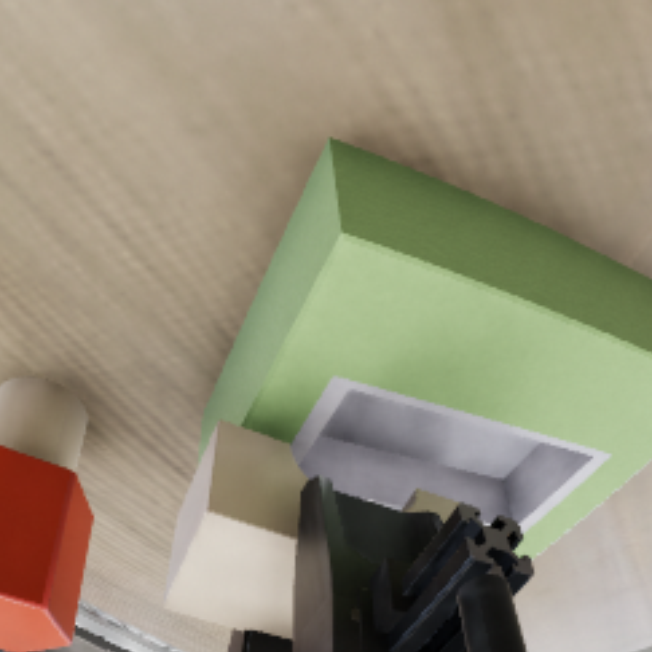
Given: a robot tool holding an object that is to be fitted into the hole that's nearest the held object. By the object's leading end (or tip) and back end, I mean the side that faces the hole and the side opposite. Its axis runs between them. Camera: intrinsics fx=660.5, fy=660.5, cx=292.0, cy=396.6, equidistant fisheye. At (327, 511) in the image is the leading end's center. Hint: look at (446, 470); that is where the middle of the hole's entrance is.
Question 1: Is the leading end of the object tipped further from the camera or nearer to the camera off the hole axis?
further

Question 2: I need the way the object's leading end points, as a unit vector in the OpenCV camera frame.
[0.01, -0.53, 0.85]

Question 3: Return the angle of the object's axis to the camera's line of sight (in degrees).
42 degrees

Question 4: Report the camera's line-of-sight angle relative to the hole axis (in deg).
55 degrees

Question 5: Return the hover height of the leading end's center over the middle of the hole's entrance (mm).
9.8 mm

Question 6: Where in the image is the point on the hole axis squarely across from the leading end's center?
(452, 504)
